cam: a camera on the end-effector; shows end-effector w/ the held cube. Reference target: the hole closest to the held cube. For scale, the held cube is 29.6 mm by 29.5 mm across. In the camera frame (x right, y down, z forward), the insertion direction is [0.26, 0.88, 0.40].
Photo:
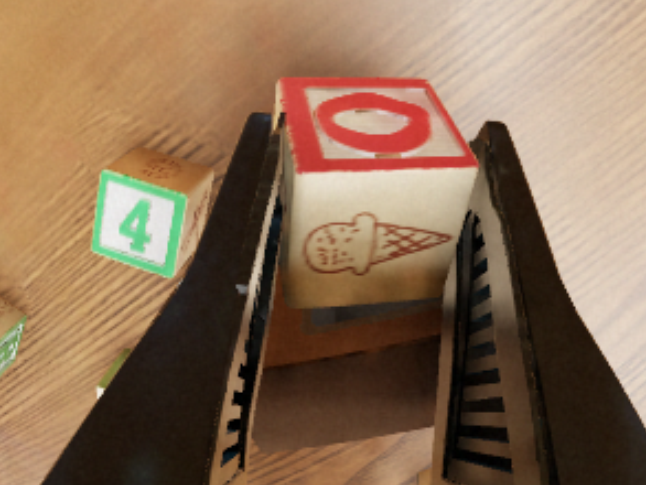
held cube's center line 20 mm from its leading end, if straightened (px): (322, 163)
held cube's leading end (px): (351, 249)
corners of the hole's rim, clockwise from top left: (316, 231), (452, 199), (478, 291), (311, 327)
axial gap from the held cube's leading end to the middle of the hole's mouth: 15 mm
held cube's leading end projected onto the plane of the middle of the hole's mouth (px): (370, 305)
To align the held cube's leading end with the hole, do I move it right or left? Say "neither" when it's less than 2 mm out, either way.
right
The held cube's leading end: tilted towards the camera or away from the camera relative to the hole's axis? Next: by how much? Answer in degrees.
10.2° away
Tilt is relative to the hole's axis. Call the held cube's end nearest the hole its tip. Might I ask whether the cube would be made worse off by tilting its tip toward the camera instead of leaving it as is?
No
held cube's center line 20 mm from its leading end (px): (364, 167)
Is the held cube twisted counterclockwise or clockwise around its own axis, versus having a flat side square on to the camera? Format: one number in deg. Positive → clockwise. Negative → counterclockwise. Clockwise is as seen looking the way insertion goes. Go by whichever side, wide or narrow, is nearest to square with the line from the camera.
-17.7
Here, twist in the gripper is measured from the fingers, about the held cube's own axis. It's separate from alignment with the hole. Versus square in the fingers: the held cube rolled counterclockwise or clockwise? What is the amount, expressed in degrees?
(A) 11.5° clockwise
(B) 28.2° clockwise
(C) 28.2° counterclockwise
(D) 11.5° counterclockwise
D
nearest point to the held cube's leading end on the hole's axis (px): (371, 203)
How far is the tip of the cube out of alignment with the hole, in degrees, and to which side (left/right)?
20.2 degrees, left
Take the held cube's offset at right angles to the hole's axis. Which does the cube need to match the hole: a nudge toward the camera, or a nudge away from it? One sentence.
It needs a nudge away from the camera.
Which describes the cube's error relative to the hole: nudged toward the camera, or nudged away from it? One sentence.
It's nudged toward the camera.
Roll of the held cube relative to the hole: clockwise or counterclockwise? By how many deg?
10.2° counterclockwise
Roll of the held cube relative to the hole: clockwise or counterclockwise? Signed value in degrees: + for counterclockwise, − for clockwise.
10.2
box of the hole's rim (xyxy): [311, 199, 478, 327]
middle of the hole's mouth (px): (388, 258)
